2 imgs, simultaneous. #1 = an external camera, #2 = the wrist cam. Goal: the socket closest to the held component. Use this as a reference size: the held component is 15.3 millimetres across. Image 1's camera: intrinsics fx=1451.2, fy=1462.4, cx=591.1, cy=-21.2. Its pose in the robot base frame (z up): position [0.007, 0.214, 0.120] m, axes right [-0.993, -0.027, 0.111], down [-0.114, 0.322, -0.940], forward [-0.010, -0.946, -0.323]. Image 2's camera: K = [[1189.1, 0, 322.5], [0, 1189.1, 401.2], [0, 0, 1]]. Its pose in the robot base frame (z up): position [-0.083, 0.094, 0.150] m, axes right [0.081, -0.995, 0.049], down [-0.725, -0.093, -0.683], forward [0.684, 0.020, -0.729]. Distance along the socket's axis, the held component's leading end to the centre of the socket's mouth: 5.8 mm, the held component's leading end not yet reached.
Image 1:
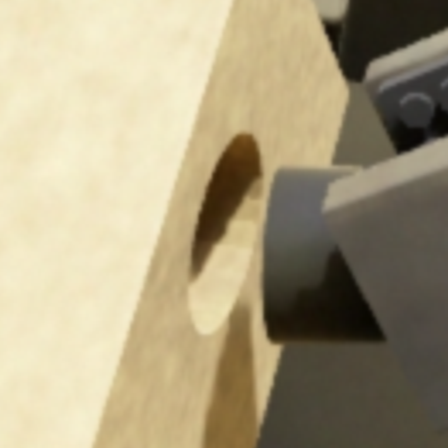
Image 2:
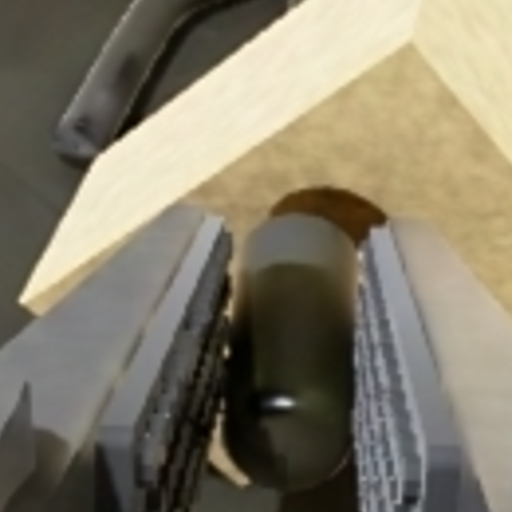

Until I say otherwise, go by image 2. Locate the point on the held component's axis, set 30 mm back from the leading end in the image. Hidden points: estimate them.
[286, 432]

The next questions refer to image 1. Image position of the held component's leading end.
[278, 253]

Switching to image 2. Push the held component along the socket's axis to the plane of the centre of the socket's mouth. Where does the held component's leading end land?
[307, 237]

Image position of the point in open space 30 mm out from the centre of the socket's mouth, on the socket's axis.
[282, 413]

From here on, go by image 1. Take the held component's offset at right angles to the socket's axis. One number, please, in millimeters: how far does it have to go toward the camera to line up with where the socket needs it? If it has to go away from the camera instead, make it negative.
-3.0 mm

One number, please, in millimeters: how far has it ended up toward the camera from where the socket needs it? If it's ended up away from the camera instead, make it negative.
+3.0 mm

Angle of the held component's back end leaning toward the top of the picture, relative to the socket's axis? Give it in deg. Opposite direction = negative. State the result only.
9

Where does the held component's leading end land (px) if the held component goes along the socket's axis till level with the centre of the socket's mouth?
[215, 242]

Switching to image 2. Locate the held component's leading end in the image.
[298, 266]

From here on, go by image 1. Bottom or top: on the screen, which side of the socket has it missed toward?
bottom

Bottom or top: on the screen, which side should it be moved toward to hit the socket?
top

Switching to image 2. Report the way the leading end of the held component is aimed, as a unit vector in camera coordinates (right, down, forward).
[0.03, -0.67, 0.74]

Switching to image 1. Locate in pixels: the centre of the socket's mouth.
[227, 232]

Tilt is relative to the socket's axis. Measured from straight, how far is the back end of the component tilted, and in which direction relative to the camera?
5°, away from the camera

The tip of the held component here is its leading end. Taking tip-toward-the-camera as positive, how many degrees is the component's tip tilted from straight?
5 degrees

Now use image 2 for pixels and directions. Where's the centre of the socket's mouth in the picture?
[330, 245]

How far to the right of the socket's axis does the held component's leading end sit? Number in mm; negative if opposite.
-3.2

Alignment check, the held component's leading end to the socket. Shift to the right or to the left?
Right
